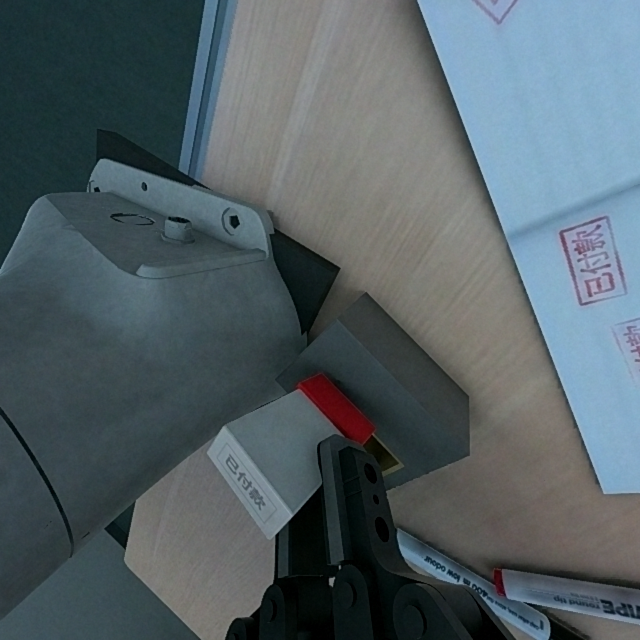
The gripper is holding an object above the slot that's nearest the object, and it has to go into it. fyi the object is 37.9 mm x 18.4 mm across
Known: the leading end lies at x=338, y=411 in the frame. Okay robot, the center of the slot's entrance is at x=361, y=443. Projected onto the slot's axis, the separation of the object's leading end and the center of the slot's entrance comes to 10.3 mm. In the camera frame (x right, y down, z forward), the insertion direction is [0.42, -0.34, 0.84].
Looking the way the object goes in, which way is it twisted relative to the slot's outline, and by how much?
Counterclockwise, 10.7°
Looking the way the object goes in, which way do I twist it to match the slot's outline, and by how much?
Clockwise, 10.7°
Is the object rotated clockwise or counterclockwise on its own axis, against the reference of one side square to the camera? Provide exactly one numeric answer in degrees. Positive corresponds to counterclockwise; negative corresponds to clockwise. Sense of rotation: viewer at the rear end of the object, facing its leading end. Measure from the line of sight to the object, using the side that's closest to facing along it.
10.5
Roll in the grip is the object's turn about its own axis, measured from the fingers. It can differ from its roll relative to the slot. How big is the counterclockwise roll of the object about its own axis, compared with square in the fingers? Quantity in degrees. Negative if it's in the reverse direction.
16.2
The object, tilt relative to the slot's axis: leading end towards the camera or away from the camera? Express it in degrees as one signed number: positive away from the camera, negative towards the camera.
12.5
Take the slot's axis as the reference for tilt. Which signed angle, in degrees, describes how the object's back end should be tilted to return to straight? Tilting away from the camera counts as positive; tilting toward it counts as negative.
+12.5°
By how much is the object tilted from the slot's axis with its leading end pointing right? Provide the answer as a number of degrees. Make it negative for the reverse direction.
10.3
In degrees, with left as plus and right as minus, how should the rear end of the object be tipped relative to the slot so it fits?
-10.3°
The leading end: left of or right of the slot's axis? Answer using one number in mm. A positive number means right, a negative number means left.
-18.3
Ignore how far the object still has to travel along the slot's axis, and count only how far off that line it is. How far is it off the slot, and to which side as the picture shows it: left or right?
18.3 mm to the left
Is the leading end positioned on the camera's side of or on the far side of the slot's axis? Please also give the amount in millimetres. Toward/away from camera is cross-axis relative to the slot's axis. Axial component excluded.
Camera's side, 21.0 mm
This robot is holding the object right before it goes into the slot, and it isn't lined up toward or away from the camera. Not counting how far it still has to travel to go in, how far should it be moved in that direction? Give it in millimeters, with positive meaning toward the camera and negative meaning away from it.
-21.0 mm
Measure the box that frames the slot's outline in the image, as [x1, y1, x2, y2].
[326, 409, 399, 475]
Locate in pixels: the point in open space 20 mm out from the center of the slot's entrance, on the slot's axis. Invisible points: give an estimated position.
x=349, y=471
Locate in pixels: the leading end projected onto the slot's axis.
x=355, y=456
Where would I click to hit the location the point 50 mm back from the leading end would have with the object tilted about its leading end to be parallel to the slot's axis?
x=287, y=493
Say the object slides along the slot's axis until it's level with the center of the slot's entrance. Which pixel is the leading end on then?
x=345, y=399
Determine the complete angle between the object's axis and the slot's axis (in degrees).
16.1°
